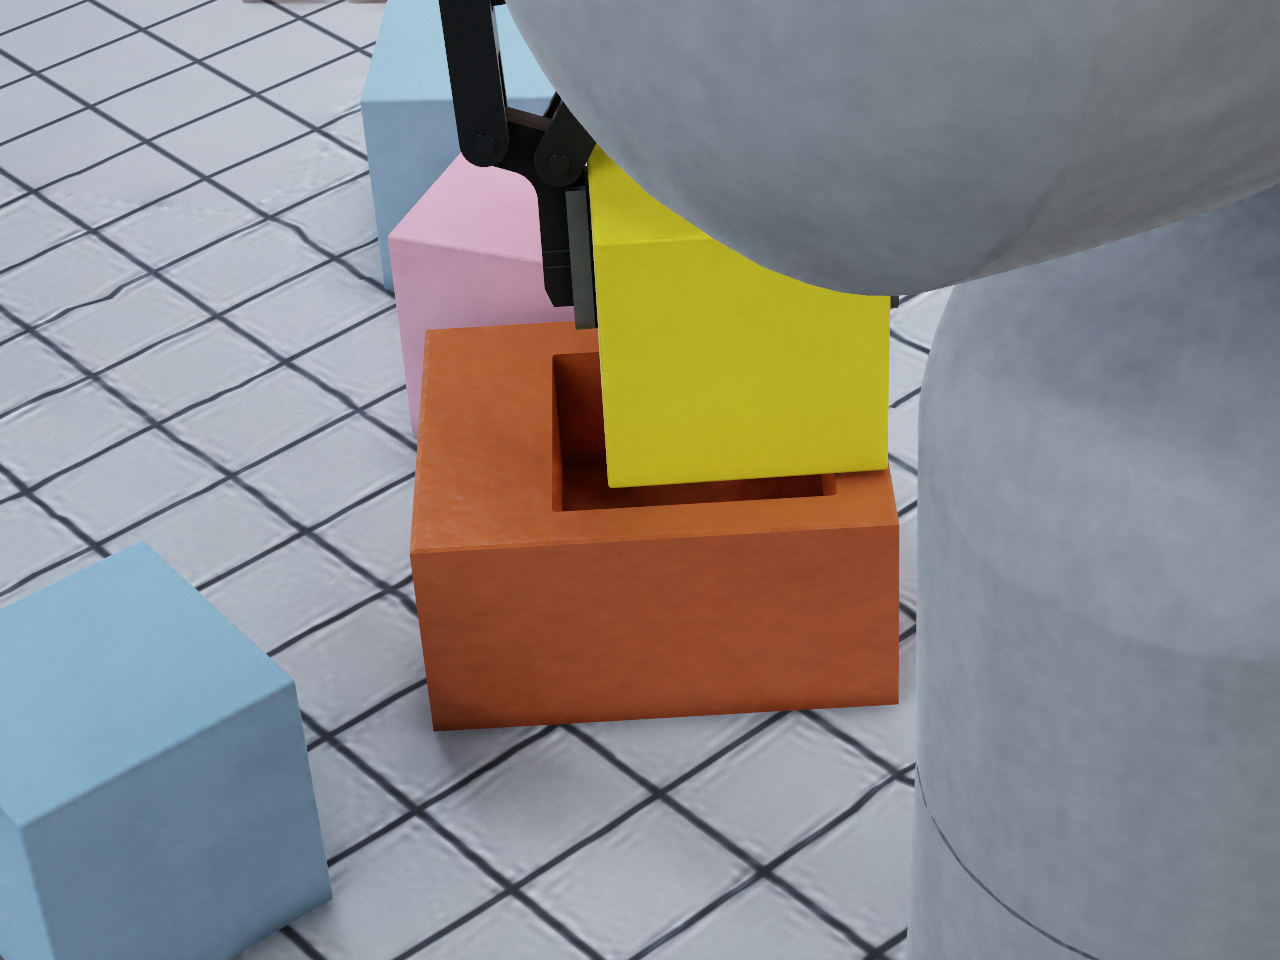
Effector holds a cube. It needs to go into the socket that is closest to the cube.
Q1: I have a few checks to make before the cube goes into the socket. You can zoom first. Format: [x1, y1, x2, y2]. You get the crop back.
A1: [330, 50, 960, 680]
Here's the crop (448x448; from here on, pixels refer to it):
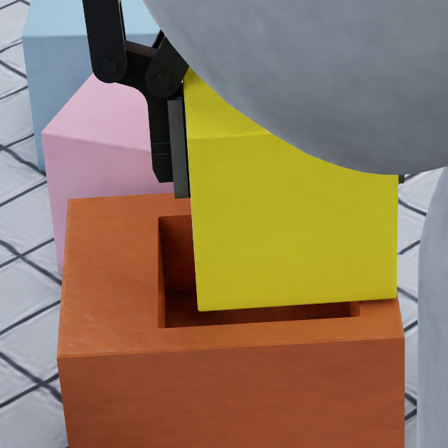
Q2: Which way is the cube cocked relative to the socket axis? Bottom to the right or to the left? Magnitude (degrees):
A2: 0 deg
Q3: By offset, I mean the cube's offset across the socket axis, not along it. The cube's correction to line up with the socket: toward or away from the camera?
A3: Toward
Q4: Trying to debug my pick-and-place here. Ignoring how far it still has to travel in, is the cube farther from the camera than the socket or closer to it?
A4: Farther
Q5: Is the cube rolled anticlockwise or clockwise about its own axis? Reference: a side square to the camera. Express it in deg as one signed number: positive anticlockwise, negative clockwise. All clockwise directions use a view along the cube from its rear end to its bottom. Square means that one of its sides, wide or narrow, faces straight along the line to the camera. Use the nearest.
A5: 3
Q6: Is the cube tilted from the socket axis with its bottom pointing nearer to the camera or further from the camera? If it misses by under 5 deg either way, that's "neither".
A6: neither
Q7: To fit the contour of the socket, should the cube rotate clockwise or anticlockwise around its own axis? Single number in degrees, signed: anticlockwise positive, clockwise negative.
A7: -1
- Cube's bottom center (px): (290, 250)
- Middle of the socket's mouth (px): (255, 264)
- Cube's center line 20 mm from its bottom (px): (288, 205)
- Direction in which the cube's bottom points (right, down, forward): [0.05, 0.81, 0.59]
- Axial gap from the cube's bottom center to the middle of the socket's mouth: 1.0 mm
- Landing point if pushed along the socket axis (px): (290, 253)
